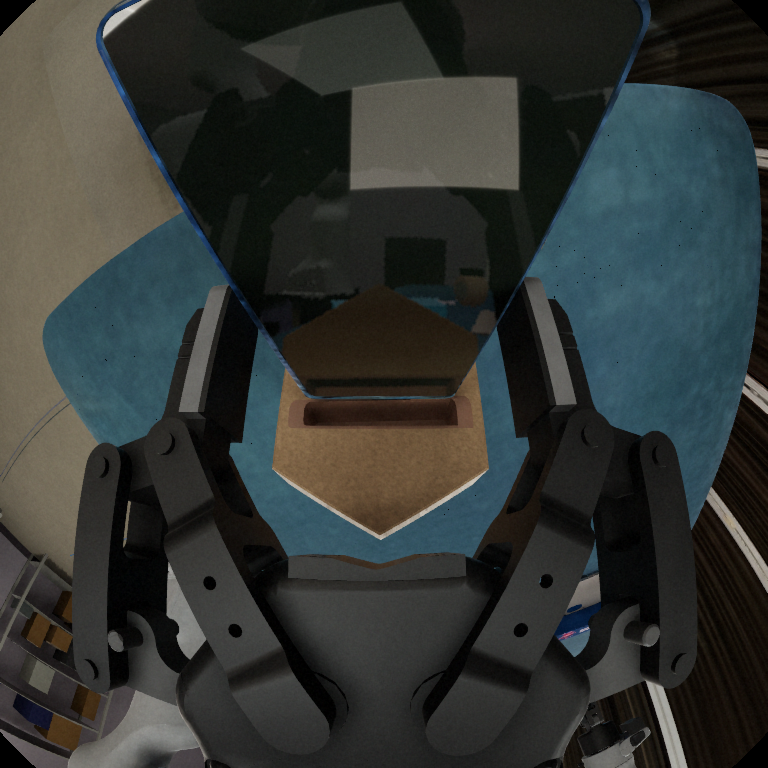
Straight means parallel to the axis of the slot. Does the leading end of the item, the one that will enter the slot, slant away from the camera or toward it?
away
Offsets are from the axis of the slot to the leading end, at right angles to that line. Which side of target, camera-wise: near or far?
Far.
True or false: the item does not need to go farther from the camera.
True
